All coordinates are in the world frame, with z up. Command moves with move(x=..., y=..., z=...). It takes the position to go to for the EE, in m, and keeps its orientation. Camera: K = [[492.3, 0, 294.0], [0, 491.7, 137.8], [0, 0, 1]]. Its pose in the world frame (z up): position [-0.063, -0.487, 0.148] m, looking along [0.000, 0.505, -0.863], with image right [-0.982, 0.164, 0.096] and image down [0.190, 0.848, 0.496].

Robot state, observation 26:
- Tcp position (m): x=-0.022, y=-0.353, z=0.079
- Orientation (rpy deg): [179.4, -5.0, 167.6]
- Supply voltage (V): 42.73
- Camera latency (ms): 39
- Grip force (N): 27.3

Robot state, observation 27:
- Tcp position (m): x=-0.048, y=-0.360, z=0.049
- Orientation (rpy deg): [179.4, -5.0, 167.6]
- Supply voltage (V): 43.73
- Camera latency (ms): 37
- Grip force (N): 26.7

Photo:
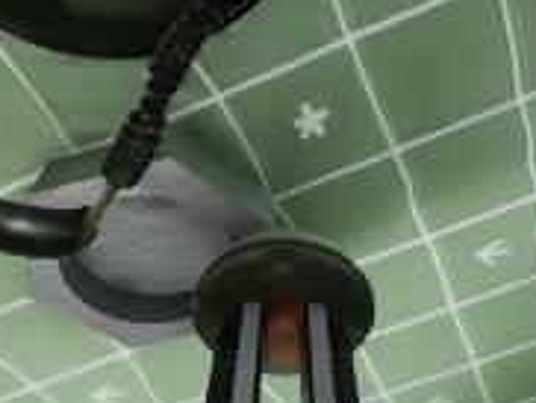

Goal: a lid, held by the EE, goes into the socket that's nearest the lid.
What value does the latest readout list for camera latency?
37 ms
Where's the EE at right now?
x=-0.048, y=-0.360, z=0.049
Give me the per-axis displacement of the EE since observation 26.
x=-0.026, y=-0.007, z=-0.030
